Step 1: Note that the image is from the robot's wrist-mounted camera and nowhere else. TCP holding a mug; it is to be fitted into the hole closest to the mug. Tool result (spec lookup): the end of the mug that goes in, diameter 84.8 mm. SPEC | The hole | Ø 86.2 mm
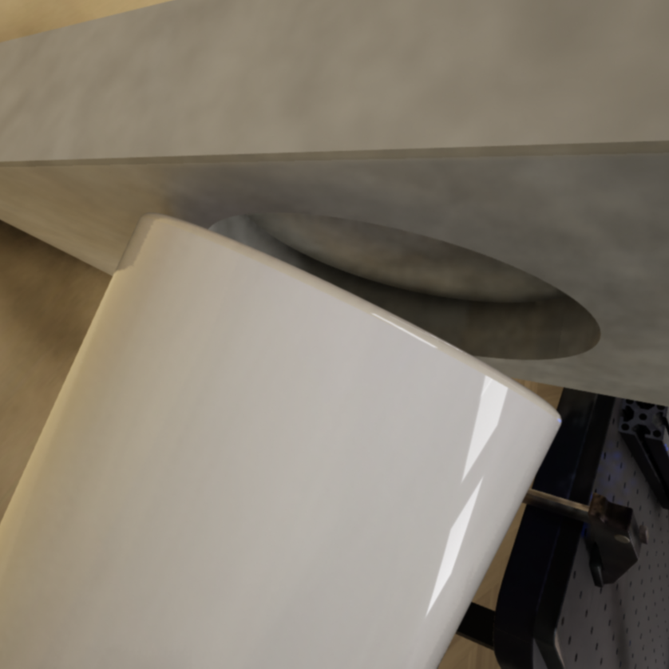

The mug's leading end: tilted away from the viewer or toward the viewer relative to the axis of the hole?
toward
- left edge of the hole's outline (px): (207, 249)
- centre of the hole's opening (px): (388, 298)
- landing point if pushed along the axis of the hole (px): (356, 265)
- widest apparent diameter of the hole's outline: 407 px
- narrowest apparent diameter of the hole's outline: 109 px

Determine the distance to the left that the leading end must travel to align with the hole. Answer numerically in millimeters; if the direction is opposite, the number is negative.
-8

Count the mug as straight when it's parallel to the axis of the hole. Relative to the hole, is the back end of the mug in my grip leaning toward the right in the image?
No

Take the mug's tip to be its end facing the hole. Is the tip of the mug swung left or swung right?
It's swung right.

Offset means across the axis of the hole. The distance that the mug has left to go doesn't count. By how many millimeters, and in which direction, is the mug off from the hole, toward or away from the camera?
18 mm toward the camera
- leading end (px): (342, 314)
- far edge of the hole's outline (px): (374, 334)
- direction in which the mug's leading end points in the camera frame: [0.45, -0.89, 0.11]
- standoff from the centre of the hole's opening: 10 mm
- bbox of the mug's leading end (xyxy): [144, 209, 564, 416]
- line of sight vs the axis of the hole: 75 degrees
